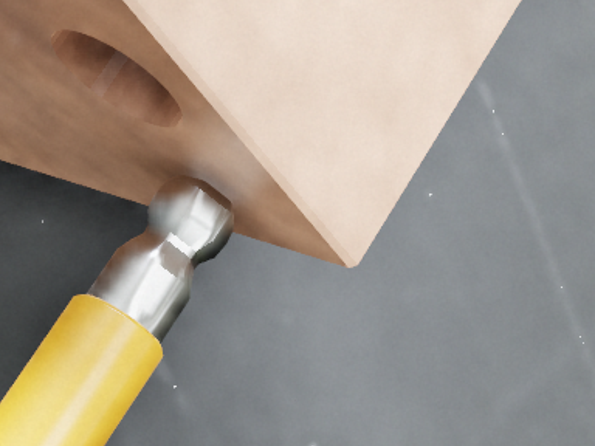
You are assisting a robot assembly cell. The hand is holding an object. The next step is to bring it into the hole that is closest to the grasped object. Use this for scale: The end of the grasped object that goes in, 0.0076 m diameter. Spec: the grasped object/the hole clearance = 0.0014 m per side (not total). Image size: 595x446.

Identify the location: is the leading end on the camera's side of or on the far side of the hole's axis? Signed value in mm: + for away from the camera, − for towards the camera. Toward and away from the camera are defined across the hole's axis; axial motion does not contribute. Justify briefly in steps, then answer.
Leading end at [207, 193], hole at [116, 79]
Gap along the axis ≈ 0.7 mm
Pushed straight in, it lands at [212, 186]
Its miss has a component of 35.4 px away from the camera
Scale that way ≈ 4.3 px/mm
Offset = 35.4 / 4.3 = 8.2 mm
So: 8.2
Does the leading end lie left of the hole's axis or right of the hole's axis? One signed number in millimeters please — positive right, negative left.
9.7
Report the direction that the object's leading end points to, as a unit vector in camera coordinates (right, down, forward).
[0.55, -0.80, 0.25]
